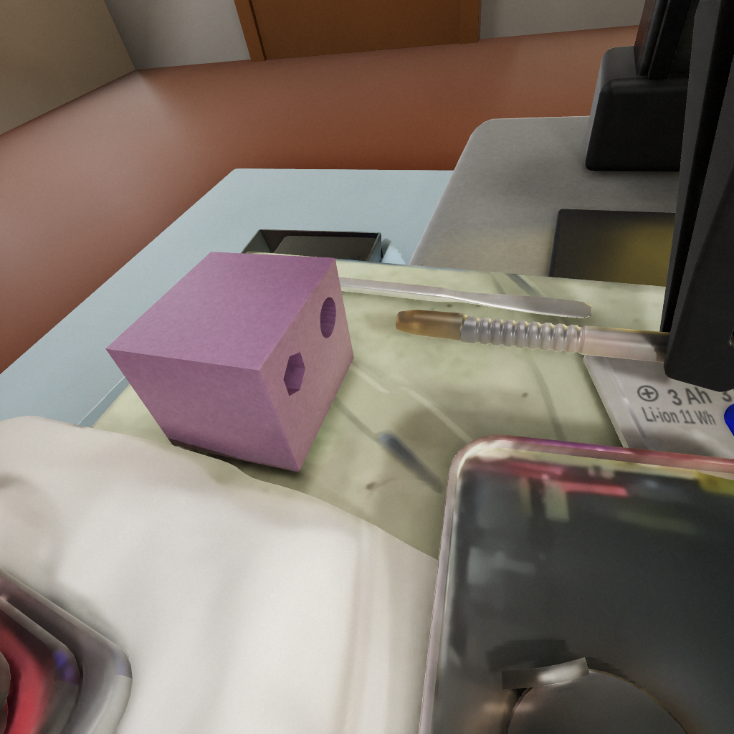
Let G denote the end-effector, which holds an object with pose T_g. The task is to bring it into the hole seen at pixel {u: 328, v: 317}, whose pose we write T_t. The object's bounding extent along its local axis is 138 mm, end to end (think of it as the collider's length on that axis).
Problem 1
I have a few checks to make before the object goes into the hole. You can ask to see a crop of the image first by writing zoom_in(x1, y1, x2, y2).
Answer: zoom_in(270, 200, 510, 440)
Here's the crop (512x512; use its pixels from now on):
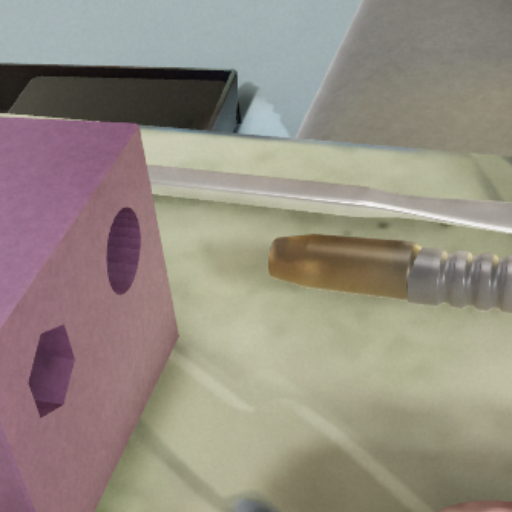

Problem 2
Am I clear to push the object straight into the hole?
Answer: Not yet. Shift the object 10.5 mm toward the camera. Then guide it straight in.
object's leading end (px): [272, 257]
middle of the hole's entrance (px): [124, 251]
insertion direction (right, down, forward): [-0.95, -0.12, 0.30]
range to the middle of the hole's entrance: 13.0 cm
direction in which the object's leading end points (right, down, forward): [-0.94, -0.12, 0.31]
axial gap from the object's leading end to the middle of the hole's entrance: 18.4 mm
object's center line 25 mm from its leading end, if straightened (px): [452, 273]
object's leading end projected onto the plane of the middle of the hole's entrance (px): [152, 246]
